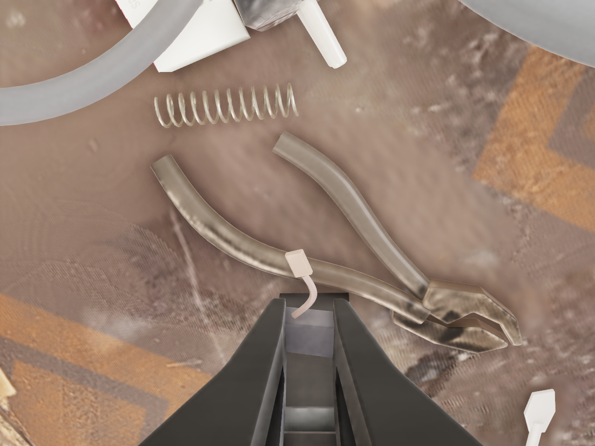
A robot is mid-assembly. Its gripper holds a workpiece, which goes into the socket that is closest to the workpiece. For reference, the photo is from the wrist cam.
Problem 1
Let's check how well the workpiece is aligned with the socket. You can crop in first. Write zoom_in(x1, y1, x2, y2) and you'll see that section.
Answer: zoom_in(110, 146, 410, 446)
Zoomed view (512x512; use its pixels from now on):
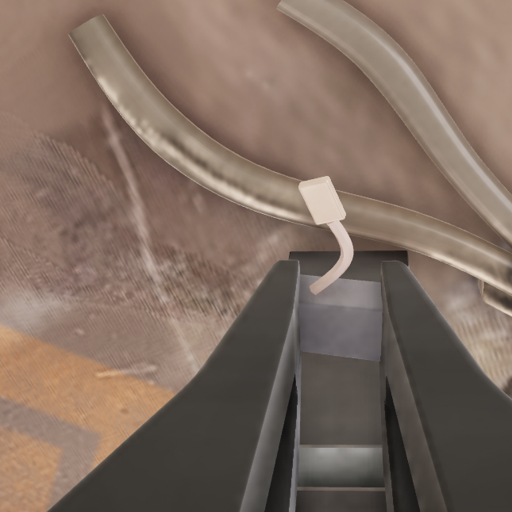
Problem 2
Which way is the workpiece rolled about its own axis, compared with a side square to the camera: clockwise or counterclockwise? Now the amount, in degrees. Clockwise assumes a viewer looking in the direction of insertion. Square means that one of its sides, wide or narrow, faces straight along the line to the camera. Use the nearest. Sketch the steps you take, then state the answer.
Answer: Across its leading end, its midline runs from x=296, y=338 to x=385, y=348
Square to the camera, that would run from x=296, y=344 to x=385, y=341
So it's rolled about 11° clockwise
=> Clockwise, 11°
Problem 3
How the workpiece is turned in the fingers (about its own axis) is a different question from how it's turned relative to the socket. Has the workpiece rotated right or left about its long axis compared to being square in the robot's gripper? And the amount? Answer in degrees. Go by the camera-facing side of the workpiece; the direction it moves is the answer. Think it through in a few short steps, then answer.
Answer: Across its leading end, its midline runs from x=296, y=338 to x=385, y=348
Square in the fingers, that would run from x=296, y=344 to x=385, y=342
So it's rolled about 9° left
=> Left, 9°
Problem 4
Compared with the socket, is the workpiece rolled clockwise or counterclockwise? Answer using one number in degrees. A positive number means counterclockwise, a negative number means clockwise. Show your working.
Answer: Across its leading end, its midline runs from x=296, y=338 to x=385, y=348
Matched to the socket, that would run from x=296, y=343 to x=386, y=343
So it's rolled about 8° clockwise
=> -8
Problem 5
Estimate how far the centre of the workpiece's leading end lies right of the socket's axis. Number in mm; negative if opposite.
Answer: -0.3
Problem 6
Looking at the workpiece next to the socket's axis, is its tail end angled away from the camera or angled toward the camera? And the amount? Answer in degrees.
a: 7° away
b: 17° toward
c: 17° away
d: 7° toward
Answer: b
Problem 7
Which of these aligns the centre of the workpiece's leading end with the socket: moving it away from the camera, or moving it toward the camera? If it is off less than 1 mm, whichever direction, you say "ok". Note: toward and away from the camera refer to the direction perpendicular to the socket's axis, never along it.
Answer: ok
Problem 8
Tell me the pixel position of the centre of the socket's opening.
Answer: x=346, y=466
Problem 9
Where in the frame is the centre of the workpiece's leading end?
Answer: x=340, y=343
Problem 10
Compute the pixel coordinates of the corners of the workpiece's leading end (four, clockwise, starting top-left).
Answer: x=300, y=324, x=387, y=334, x=383, y=362, x=293, y=352
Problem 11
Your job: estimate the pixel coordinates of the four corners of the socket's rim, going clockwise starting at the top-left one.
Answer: x=294, y=447, x=399, y=448, x=402, y=487, x=290, y=486
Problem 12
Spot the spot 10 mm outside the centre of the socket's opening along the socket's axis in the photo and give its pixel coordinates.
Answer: x=344, y=409
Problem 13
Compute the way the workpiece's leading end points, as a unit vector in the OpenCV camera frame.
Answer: [0.04, 0.81, 0.58]
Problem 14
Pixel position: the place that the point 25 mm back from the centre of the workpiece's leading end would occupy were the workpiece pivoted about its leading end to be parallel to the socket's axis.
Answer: x=335, y=174
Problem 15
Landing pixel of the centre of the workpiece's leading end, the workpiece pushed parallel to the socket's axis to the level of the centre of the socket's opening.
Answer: x=344, y=468
